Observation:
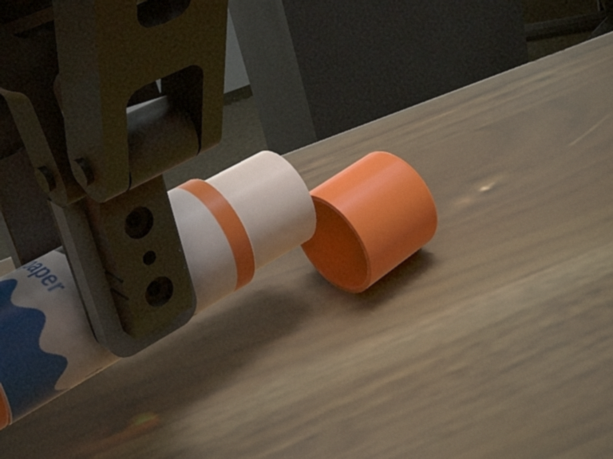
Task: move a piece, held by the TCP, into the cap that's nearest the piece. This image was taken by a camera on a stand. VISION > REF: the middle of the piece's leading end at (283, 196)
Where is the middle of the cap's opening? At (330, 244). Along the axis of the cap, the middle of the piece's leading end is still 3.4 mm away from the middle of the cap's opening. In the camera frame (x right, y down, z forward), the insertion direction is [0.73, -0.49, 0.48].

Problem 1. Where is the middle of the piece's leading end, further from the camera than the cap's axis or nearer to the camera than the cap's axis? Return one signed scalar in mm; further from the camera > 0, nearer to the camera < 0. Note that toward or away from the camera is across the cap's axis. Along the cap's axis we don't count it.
0
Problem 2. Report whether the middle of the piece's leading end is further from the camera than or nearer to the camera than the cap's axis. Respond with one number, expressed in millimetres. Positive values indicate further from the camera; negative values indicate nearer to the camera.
0
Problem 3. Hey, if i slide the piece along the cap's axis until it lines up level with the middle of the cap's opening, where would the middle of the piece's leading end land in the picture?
(293, 190)
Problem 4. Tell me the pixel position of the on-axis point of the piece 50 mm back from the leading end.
(111, 291)
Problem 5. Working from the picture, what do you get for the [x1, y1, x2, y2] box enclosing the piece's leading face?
[251, 150, 316, 241]
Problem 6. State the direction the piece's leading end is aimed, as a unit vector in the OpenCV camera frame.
[0.75, -0.44, 0.49]
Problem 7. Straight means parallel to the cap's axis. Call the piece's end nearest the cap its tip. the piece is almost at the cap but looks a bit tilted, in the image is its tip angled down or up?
its tip is angled down.
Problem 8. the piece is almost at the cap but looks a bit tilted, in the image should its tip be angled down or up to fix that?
its tip should be angled up.
